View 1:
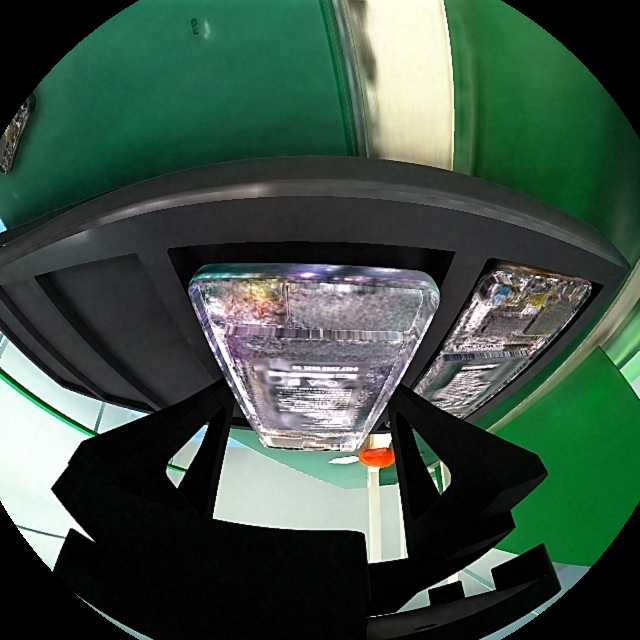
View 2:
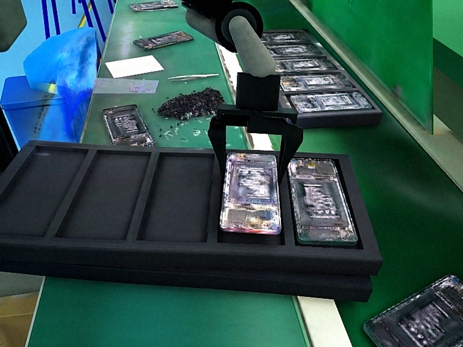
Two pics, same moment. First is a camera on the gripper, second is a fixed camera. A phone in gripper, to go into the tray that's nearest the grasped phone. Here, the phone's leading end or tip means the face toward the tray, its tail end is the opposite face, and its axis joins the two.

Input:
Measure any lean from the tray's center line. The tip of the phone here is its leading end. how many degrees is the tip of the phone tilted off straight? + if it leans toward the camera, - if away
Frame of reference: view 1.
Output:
-4°
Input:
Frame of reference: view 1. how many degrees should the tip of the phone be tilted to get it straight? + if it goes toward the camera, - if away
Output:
+4°
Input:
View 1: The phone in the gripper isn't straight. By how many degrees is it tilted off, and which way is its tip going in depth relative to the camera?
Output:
4°, tip away from the camera
